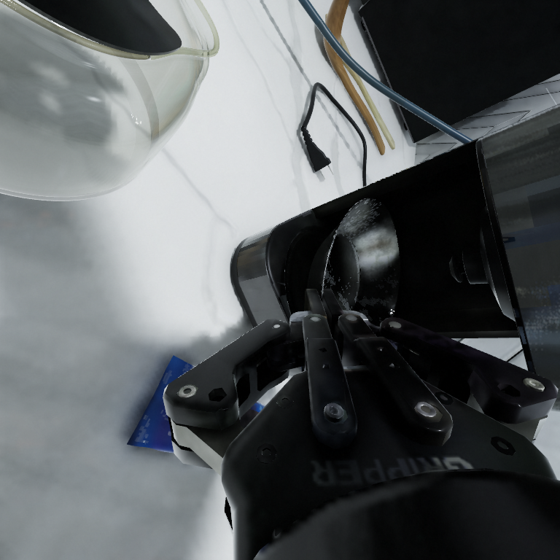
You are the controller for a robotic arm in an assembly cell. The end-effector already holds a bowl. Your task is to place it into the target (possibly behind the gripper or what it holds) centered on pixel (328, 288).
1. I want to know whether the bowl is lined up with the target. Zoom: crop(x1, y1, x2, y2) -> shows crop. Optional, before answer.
crop(170, 140, 420, 390)
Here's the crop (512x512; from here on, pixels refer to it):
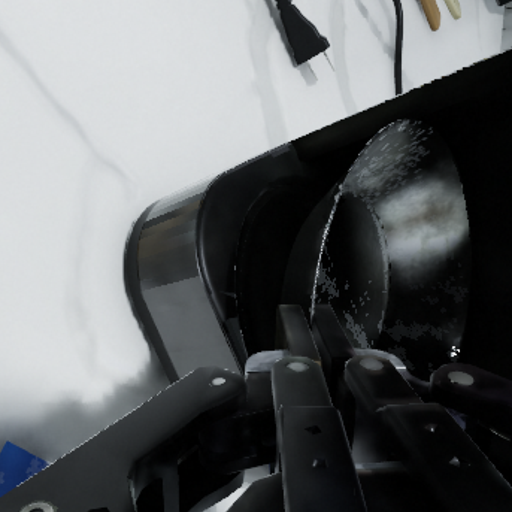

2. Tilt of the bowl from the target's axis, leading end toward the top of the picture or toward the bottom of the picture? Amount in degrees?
up, 15°

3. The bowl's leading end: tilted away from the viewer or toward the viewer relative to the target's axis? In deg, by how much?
away, 1°

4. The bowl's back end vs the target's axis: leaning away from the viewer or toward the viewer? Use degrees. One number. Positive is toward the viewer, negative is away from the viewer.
1

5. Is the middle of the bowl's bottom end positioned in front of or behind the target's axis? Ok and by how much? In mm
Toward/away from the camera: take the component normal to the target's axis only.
in front, 11.0 mm

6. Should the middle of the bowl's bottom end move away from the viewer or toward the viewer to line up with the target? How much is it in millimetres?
away, 11.0 mm
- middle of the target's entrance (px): (323, 304)
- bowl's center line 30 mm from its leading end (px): (411, 305)
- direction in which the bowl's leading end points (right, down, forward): [-0.73, -0.10, 0.68]
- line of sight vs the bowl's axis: 59°
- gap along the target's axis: 15.9 mm
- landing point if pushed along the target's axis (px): (309, 302)
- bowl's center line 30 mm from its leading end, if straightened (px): (410, 284)
